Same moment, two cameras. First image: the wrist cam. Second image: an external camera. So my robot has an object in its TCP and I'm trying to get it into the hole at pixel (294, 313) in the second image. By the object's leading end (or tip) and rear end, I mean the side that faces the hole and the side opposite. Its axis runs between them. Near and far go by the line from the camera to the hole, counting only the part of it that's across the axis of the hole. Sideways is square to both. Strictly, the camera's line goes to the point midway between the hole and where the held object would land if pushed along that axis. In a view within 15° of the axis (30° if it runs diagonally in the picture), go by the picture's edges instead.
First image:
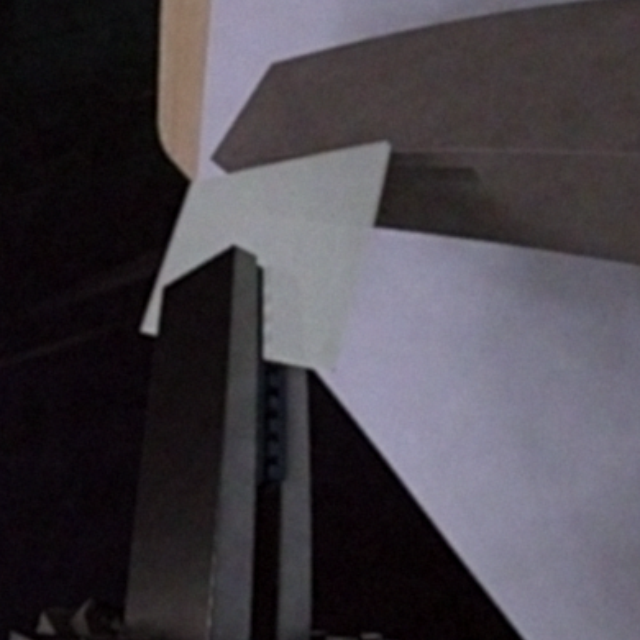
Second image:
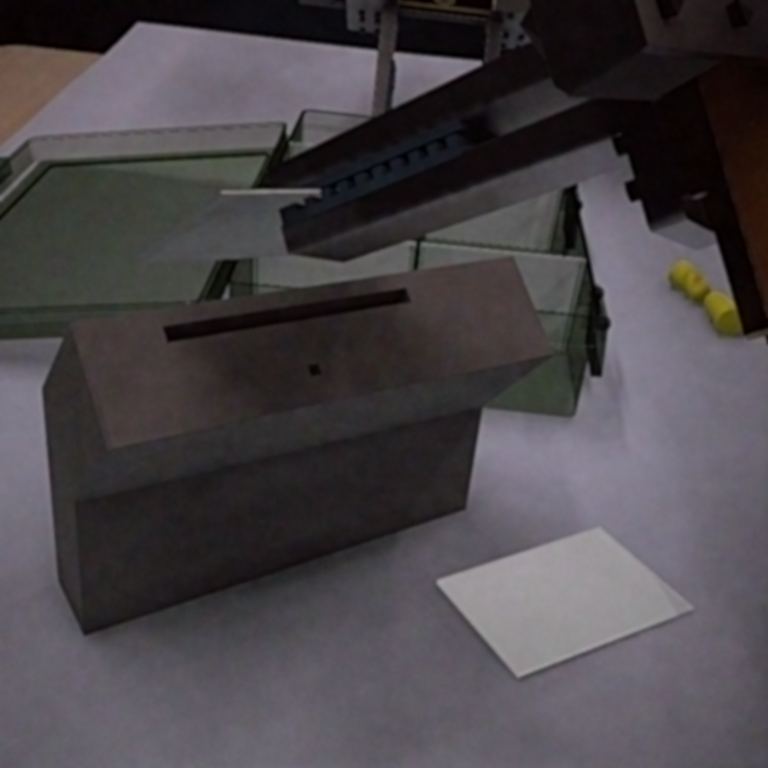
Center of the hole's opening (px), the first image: [350, 172]
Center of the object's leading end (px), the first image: [272, 165]
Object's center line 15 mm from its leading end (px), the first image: [254, 229]
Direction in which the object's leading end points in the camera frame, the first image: [0.29, -0.94, 0.16]
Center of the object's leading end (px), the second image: [256, 255]
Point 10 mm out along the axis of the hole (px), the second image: [310, 294]
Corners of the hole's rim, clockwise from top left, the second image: [161, 326], [406, 287], [411, 302], [167, 343]
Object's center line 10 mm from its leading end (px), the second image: [279, 240]
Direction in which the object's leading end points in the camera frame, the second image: [-0.60, 0.23, 0.77]
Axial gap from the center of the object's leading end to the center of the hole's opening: 7.7 mm
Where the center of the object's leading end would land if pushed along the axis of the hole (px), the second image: [246, 270]
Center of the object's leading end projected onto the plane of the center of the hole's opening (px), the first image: [289, 137]
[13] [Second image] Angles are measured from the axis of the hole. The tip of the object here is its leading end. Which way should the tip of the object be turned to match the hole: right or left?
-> Right
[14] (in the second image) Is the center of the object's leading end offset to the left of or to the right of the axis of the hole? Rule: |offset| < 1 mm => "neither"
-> Left
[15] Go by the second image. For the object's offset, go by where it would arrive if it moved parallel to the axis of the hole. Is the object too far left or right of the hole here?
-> left
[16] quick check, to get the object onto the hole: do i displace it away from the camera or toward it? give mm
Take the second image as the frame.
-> toward the camera, 1.3 mm
